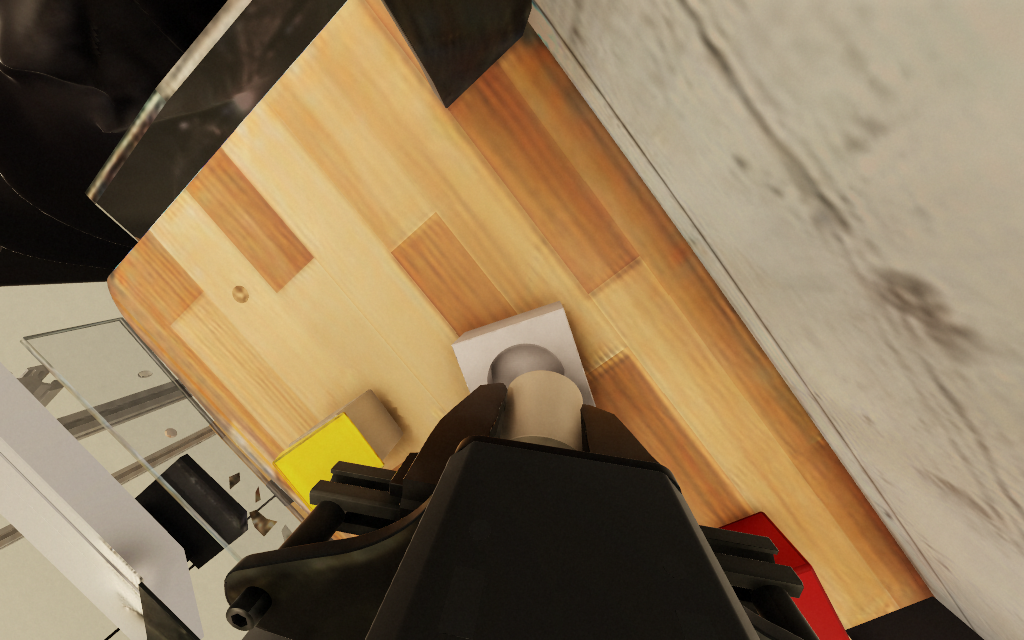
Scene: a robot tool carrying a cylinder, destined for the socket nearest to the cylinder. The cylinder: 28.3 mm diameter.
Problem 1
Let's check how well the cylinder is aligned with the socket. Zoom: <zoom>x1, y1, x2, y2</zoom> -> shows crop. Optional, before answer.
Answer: <zoom>440, 260, 630, 450</zoom>
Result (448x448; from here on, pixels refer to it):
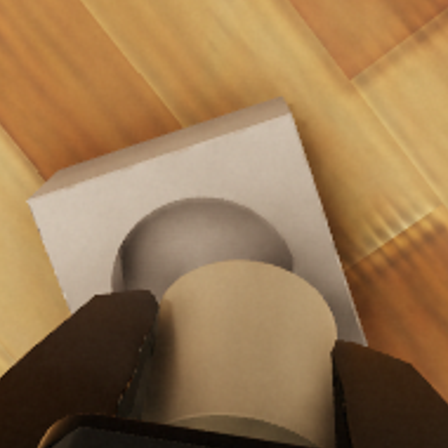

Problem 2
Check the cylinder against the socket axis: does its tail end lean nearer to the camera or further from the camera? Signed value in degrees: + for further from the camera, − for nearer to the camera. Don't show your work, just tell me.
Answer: 18
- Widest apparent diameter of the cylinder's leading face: 181 px
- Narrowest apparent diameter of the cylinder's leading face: 135 px
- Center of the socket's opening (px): (204, 287)
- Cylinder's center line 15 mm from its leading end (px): (239, 405)

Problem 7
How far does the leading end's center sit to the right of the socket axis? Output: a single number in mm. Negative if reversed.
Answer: 6.9

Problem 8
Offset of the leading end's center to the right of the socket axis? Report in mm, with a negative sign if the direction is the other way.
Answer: 6.9
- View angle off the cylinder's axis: 43°
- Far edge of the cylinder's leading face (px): (241, 395)
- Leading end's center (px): (244, 330)

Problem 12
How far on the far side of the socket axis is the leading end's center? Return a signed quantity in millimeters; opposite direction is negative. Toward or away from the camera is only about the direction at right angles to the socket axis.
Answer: 1.9

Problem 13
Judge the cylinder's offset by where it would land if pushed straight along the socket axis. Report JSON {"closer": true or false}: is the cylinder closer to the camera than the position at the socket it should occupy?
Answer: {"closer": false}
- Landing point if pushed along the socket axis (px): (243, 300)
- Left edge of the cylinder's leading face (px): (155, 322)
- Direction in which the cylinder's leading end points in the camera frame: [0.14, -0.47, 0.87]
